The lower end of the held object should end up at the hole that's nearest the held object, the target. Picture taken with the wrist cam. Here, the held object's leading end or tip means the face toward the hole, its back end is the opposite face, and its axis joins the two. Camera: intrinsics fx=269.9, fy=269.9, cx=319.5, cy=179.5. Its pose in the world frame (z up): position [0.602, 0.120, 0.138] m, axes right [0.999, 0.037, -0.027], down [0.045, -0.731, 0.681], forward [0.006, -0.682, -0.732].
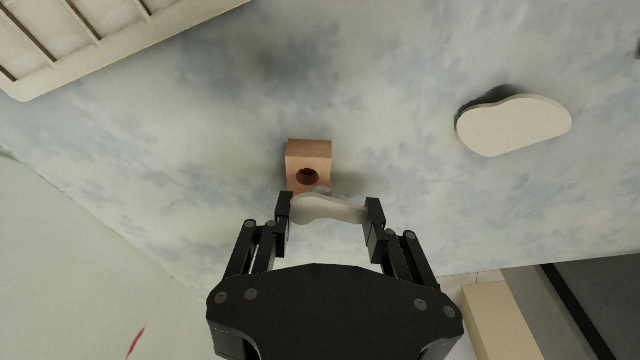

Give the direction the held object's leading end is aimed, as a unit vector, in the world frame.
[-0.02, 0.02, -1.00]

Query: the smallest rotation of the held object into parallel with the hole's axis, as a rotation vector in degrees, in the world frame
[-1, -1, 0]

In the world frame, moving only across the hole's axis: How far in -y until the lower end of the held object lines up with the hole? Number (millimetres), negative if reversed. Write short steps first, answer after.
Move right ≈ -9.5 mm, along [1.00, -0.02, 0.00]
Move away from the camera ≈ -1.0 mm, along [-0.02, -1.00, 0.00]
y: -9.5 × -0.02 + -1.0 × -1.0 = 1.2 mm
=> -1.2

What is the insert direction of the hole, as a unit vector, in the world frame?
[0.00, 0.00, -1.00]

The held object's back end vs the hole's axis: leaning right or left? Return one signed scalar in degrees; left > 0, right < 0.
-1

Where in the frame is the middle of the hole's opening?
[307, 177]

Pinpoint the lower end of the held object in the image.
[322, 189]

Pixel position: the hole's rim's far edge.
[306, 185]

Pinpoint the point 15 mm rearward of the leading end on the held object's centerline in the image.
[322, 209]

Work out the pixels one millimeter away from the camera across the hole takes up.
1.2

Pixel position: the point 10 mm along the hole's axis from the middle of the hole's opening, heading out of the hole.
[306, 188]

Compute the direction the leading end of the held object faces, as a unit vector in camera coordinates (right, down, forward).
[0.01, -0.69, 0.72]

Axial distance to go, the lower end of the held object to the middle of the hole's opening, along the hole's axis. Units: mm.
8.9 mm

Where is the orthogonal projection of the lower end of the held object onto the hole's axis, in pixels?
[306, 187]

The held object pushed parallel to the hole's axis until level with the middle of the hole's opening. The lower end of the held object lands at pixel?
[322, 179]
